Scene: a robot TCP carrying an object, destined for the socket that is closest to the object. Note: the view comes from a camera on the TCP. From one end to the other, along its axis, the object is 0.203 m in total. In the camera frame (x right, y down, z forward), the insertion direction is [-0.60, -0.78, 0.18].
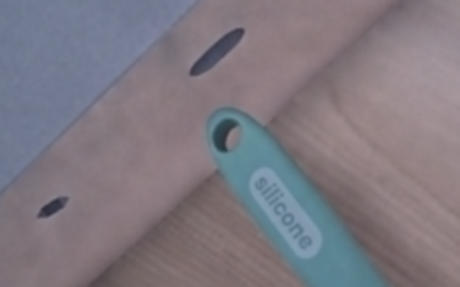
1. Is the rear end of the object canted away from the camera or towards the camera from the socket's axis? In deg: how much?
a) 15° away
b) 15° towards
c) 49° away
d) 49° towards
b

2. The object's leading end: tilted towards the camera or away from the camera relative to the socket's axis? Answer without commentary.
Away

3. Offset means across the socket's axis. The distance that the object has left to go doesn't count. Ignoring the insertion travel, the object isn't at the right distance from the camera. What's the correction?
Bring it closer to the camera.

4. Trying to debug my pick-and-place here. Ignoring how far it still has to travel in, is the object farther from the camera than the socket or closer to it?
Farther
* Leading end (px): [215, 114]
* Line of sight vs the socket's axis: 68°
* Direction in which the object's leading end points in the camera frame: [-0.57, -0.70, 0.43]
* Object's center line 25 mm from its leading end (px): [275, 191]
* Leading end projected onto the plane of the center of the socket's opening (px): [190, 82]
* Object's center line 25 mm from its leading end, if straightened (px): [280, 201]
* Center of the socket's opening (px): [217, 52]
